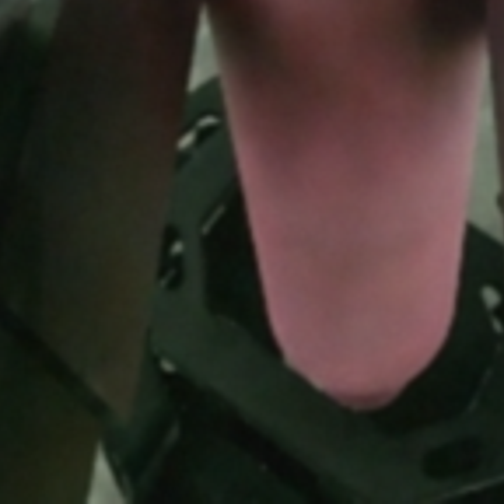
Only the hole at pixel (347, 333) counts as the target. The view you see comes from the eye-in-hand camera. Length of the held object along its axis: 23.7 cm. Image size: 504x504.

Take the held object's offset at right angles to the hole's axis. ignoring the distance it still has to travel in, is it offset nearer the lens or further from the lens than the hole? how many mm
nearer the lens, 12.1 mm
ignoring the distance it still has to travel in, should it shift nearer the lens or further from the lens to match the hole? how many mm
further from the lens, 12.1 mm
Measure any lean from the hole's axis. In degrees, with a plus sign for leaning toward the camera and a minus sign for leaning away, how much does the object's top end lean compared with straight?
+3°
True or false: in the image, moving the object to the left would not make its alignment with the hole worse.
True
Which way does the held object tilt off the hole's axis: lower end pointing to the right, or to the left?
right
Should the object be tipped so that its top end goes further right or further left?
right
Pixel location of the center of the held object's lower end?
(364, 363)
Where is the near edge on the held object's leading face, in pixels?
(349, 411)
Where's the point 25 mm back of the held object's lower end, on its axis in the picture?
(363, 316)
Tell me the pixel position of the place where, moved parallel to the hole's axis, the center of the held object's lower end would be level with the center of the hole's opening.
(350, 403)
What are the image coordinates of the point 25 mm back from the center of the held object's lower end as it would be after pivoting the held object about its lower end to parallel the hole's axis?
(382, 315)
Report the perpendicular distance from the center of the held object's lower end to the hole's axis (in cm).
1.32
